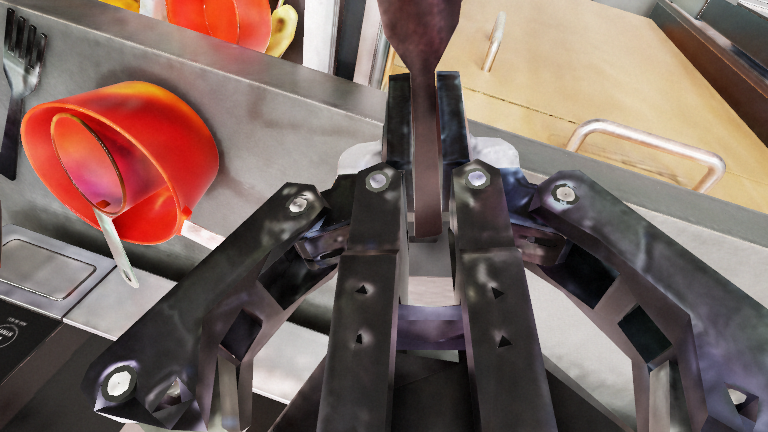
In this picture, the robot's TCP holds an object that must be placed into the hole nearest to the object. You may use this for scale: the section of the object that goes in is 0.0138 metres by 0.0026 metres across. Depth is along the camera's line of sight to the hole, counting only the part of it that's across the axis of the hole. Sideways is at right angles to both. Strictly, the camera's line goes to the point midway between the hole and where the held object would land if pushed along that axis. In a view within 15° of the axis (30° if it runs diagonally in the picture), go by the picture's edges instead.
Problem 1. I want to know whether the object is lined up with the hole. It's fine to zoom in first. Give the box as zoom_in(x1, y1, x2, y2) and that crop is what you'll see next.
zoom_in(360, 150, 480, 270)
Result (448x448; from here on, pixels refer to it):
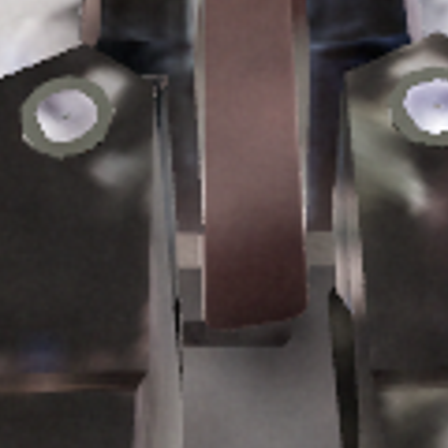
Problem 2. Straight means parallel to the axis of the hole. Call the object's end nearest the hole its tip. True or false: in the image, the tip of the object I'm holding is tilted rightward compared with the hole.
False
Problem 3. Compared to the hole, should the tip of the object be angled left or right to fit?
Right.
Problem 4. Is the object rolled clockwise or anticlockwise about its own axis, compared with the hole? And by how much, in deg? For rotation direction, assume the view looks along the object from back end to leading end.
Anticlockwise, 16°
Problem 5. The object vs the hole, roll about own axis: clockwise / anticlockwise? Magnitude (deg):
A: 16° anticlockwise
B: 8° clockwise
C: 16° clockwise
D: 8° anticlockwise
A
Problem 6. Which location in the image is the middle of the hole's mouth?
[234, 332]
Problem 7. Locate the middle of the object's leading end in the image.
[255, 319]
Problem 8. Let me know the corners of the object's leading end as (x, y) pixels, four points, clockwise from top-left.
[205, 318], [302, 303], [305, 320], [209, 335]
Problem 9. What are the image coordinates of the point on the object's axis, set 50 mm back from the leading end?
[246, 84]
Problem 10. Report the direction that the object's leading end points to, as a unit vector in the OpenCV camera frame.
[0.11, 0.53, 0.84]
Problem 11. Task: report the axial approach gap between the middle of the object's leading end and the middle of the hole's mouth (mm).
2.6 mm
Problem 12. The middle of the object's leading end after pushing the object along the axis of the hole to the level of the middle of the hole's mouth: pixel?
[260, 328]
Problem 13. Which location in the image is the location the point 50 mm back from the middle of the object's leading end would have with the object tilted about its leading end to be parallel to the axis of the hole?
[151, 103]
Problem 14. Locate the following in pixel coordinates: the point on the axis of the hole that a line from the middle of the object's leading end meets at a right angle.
[230, 323]
